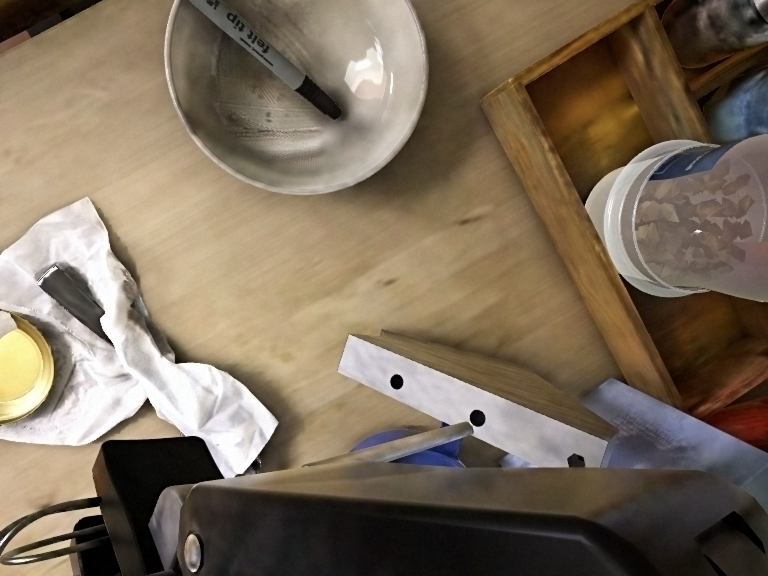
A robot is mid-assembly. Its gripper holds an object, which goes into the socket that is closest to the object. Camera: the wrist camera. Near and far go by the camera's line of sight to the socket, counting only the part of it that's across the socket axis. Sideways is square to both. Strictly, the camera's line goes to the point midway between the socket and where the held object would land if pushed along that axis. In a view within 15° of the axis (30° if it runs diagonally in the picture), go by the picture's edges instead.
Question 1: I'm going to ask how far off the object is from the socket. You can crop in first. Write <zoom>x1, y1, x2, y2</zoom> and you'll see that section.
<zoom>430, 360, 550, 480</zoom>
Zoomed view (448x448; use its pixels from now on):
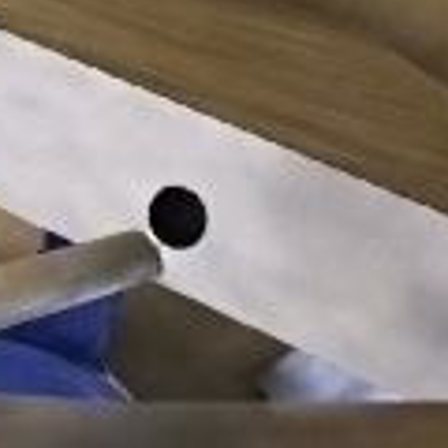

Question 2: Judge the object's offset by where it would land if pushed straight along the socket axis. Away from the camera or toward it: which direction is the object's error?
Toward the camera.

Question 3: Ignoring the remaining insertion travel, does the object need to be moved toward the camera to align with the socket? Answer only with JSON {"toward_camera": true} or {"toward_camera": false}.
{"toward_camera": false}

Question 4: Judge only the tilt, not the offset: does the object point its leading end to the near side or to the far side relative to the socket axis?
near side

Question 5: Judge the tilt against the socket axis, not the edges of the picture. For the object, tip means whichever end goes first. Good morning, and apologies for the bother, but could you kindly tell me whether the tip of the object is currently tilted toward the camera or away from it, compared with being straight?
Toward

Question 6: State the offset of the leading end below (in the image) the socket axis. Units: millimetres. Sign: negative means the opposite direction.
3.1

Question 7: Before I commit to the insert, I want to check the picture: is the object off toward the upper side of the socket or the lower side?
It's off toward the lower side in the picture.

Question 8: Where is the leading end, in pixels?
(155, 250)

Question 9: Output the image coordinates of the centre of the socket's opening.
(177, 217)

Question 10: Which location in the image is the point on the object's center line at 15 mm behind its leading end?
(94, 268)

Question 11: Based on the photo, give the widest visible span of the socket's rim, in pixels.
65

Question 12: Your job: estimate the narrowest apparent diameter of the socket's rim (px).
58

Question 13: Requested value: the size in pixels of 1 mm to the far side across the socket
7.2

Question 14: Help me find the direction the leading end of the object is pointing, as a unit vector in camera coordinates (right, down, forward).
[0.59, 0.09, 0.80]

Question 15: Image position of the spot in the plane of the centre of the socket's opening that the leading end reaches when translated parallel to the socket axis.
(236, 226)
